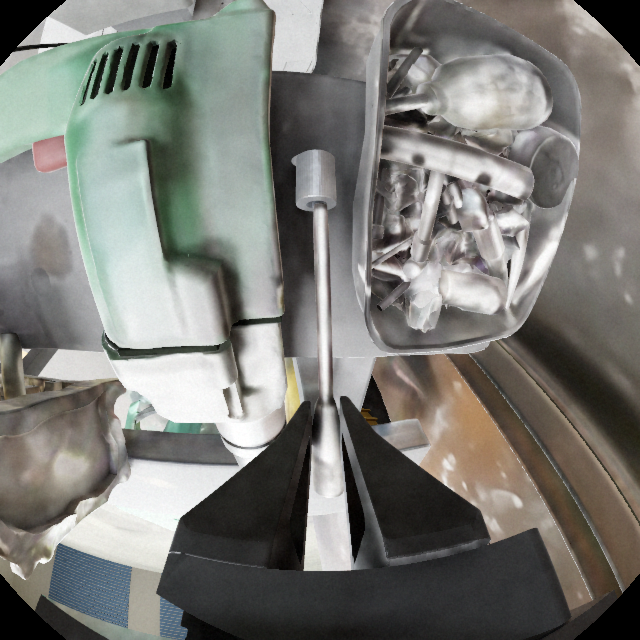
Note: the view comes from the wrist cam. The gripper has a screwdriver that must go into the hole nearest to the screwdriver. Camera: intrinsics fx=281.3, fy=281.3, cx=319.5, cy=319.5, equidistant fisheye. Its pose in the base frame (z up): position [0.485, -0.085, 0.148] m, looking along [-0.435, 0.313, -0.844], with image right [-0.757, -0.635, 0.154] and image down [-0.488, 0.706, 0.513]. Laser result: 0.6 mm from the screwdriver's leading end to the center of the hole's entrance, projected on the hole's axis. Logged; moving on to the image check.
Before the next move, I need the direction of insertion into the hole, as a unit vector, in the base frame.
[0.51, -0.70, -0.50]
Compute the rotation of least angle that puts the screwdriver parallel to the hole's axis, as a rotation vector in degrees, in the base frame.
[6, 5, -1]
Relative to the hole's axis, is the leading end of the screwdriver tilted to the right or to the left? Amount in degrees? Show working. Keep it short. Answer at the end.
Leading end at (320, 203)
50 mm back along its center line: (323, 338)
If it were straight, that would be at (323, 341)
The difference has a component of 0.5 px to the right
At about 2.77 px/mm, that's 0.5 / 2.77 = 0.2 mm
Its rear end leans asin(0.2 / 50) = 0° that way
=> 0 degrees
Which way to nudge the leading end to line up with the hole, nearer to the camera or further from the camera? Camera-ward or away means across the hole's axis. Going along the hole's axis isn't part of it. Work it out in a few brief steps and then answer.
Leading end at (320, 203), hole at (316, 204)
Gap along the axis ≈ 0.6 mm
Pushed straight in, it lands at (320, 202)
Its miss has a component of 1.9 px nearer to the camera
Scale that way ≈ 1.02 px/mm
Offset = 1.9 / 1.02 = 1.9 mm
=> Further
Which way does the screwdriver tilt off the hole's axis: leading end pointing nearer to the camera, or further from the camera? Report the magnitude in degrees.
8 degrees nearer
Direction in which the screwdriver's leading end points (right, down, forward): [-0.03, -0.99, -0.15]
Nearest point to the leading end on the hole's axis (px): (316, 205)
